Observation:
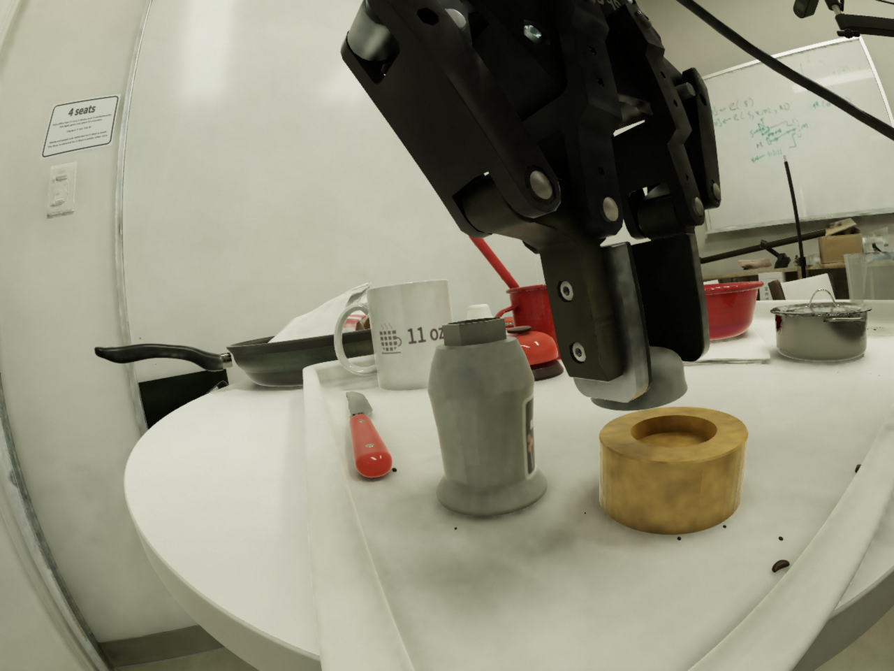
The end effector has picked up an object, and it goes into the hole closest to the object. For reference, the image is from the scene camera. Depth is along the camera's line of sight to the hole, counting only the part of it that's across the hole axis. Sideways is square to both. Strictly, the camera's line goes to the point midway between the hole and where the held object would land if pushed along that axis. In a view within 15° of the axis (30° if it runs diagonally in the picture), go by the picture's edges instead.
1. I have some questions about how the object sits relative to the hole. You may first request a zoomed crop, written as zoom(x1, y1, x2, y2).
zoom(500, 290, 820, 610)
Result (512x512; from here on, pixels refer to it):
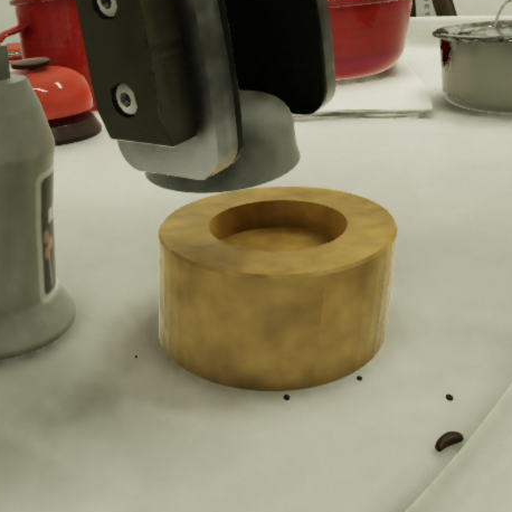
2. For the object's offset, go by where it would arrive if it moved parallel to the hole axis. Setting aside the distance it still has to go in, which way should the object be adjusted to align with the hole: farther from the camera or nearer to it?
Farther
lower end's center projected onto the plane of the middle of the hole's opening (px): [222, 254]
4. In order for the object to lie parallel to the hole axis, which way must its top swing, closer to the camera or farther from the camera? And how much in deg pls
5 deg farther
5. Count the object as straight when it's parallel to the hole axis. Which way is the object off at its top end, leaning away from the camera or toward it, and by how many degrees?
Toward the camera, 5°
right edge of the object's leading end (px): [300, 153]
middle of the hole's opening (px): [278, 223]
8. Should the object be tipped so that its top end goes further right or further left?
right
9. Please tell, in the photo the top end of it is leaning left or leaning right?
left
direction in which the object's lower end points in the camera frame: [0.21, 0.97, 0.13]
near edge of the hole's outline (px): [280, 251]
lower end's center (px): [222, 161]
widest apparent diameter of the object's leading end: 157 px
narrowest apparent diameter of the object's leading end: 55 px
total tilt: 6 deg
